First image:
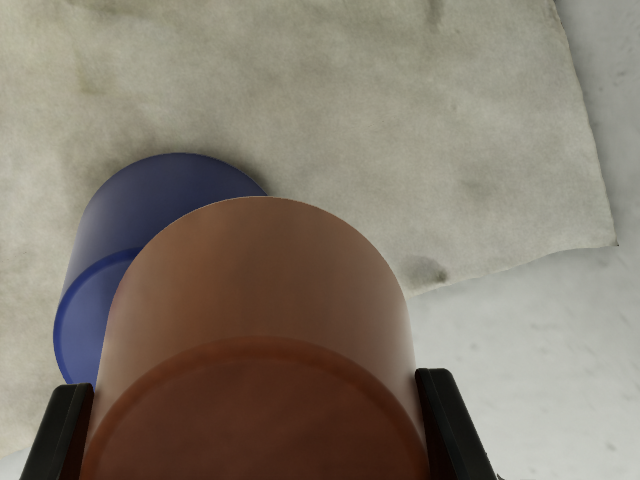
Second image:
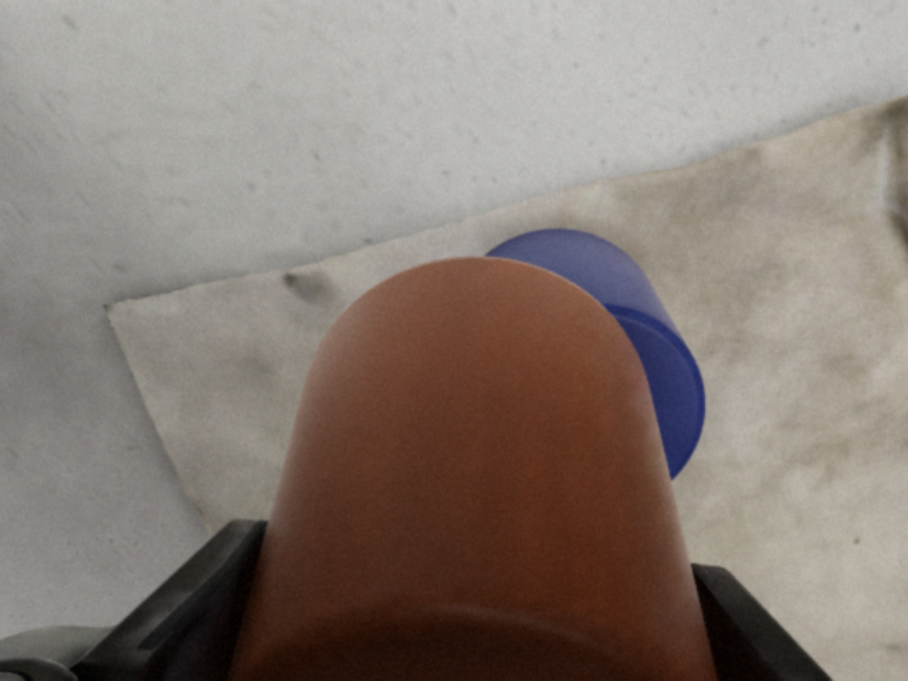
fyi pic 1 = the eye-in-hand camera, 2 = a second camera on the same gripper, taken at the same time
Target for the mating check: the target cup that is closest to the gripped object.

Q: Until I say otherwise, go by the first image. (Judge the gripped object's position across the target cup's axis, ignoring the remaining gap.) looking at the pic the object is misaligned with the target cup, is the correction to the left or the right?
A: to the left
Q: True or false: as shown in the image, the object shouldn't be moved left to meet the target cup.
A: False
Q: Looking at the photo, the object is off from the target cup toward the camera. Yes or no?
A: Yes
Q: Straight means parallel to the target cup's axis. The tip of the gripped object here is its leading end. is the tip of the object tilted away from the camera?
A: yes
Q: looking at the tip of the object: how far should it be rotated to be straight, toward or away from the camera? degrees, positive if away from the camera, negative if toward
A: -6°
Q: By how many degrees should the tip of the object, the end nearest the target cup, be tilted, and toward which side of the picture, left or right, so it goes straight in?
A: 2° to the left
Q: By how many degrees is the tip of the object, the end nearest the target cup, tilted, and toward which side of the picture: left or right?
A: 2° to the right
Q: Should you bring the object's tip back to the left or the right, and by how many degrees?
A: The left, 2°
